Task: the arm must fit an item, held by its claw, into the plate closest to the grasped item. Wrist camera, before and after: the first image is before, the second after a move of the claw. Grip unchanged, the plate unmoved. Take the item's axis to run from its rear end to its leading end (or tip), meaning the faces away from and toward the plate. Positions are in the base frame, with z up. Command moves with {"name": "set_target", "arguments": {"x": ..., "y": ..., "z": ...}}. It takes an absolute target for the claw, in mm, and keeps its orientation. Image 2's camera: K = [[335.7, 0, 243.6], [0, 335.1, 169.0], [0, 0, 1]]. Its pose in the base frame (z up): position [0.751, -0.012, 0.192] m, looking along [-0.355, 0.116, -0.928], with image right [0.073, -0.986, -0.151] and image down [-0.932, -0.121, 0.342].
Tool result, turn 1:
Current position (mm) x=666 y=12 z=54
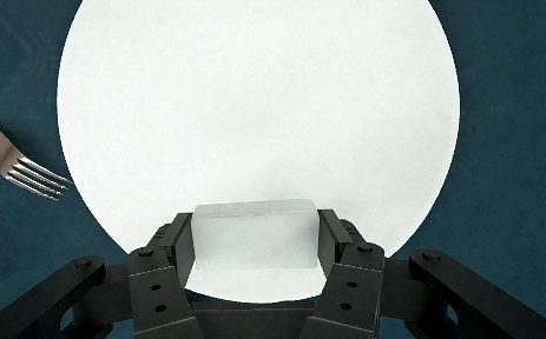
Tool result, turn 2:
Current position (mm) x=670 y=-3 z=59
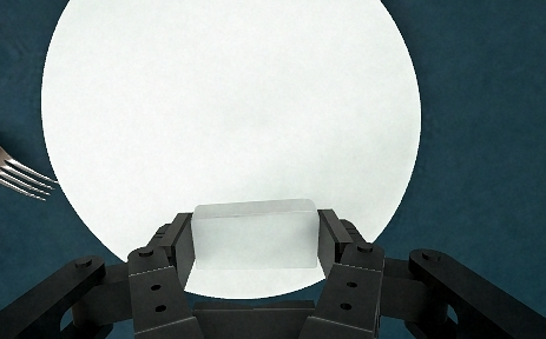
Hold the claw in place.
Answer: {"name": "set_target", "arguments": {"x": 670, "y": -3, "z": 59}}
